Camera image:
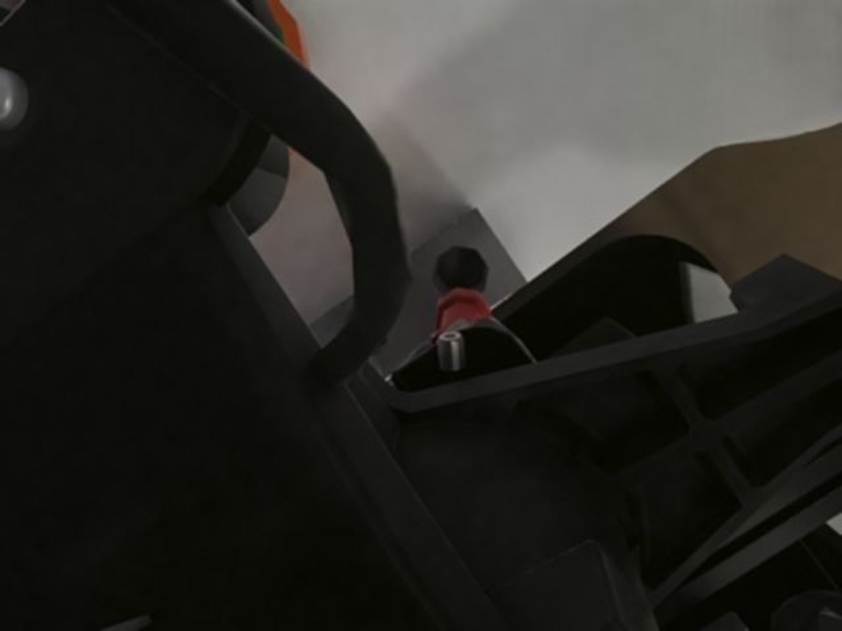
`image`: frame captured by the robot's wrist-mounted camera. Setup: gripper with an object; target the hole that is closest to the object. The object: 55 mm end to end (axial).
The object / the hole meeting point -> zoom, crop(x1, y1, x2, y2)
crop(370, 220, 580, 430)
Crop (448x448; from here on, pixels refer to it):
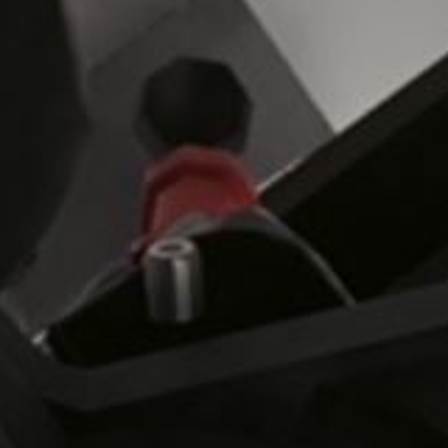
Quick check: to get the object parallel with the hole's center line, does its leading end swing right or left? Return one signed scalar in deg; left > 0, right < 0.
1
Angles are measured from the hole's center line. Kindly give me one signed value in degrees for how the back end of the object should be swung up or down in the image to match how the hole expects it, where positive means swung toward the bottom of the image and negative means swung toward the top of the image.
-11°
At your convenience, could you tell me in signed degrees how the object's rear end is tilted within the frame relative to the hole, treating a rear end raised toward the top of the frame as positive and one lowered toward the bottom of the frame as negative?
-11°
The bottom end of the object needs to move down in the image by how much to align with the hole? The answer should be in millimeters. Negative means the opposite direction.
-12.2
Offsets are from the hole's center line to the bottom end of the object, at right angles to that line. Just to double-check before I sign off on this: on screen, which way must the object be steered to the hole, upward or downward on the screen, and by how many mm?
Upward, 12.2 mm
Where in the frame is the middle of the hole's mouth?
(192, 116)
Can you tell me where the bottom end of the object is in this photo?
(198, 198)
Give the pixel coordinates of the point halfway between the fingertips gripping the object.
(187, 294)
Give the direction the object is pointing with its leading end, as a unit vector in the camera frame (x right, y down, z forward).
[0.09, -0.33, 0.94]
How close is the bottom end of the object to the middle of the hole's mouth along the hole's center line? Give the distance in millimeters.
Can't tell exactly from nearly end-on: roughly 7 to 33 mm. A look from the side would help.
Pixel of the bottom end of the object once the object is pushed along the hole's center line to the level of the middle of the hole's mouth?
(199, 182)
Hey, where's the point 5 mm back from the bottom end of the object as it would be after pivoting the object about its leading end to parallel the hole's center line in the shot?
(198, 203)
